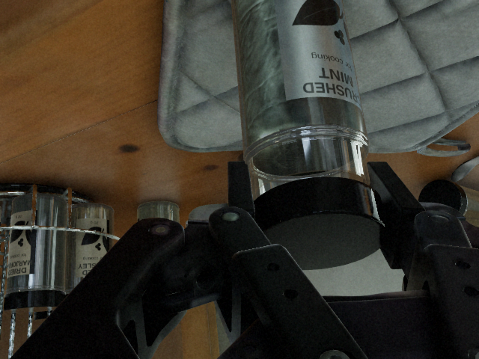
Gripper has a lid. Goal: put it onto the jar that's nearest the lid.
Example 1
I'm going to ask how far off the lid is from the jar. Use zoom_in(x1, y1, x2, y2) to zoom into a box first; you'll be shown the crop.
zoom_in(190, 110, 420, 340)
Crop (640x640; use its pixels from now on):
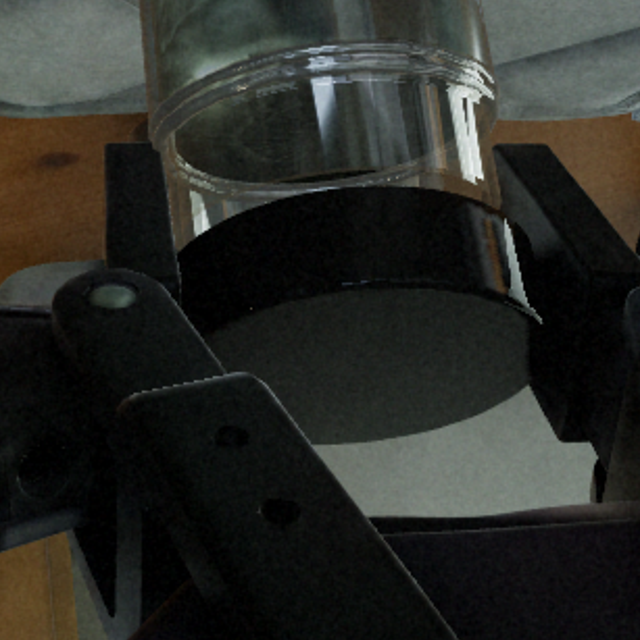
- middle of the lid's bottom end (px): (343, 283)
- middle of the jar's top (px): (334, 226)
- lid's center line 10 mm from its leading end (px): (353, 358)
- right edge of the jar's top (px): (502, 205)
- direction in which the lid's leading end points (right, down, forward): [-0.04, -0.84, 0.54]
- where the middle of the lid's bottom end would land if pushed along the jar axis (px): (336, 228)
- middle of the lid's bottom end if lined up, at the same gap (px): (342, 282)
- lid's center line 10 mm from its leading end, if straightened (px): (354, 363)
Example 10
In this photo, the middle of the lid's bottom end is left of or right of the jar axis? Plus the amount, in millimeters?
0.1 mm right
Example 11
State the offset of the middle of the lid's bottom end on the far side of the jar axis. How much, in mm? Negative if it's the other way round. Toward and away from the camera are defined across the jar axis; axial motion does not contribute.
0.8
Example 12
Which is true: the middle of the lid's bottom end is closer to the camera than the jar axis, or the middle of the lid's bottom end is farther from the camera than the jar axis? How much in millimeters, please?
0.8 mm farther
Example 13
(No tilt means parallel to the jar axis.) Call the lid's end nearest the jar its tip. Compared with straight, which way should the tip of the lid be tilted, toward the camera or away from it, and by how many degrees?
Toward the camera, 13°
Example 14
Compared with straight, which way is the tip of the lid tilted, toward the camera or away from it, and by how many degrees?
Away from the camera, 13°
